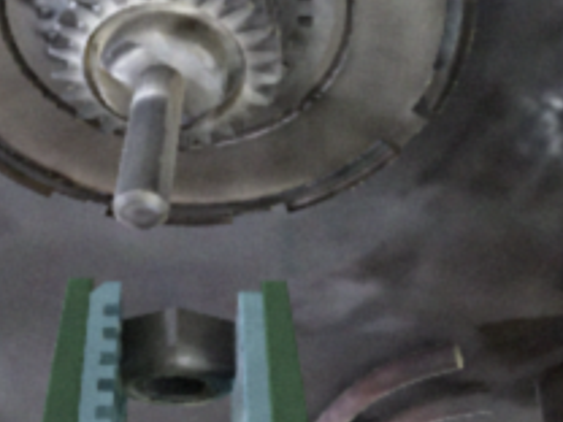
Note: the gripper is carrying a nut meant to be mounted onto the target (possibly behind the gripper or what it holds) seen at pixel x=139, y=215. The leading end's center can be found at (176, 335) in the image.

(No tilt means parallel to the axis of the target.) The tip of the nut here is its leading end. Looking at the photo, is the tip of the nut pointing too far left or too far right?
It's pointing too far left.

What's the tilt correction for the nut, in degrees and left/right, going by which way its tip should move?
5° right

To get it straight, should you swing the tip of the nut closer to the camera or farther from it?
farther

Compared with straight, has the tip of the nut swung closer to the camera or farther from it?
closer

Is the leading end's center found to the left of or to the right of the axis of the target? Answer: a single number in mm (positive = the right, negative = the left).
7.8
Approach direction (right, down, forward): [0.05, -0.86, 0.51]
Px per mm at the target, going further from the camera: 4.2
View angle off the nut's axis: 67 deg
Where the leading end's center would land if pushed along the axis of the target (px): (187, 229)
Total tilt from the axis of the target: 12 deg
